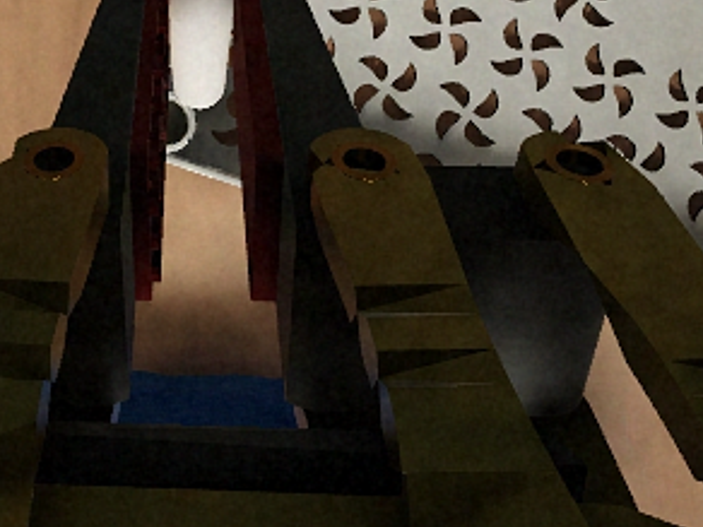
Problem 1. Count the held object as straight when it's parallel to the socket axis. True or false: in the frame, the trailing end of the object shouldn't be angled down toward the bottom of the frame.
False
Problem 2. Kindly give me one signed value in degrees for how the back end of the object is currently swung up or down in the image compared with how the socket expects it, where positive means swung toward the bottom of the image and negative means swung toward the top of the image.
-12°
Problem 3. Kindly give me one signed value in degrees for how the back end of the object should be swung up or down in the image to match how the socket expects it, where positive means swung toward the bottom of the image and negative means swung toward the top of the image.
+12°
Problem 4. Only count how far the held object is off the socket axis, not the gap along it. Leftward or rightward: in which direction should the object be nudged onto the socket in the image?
Leftward
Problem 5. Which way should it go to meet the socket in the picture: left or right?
Left
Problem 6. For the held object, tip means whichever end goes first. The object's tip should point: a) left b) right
a
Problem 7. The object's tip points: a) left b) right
b
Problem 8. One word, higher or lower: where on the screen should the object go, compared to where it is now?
lower
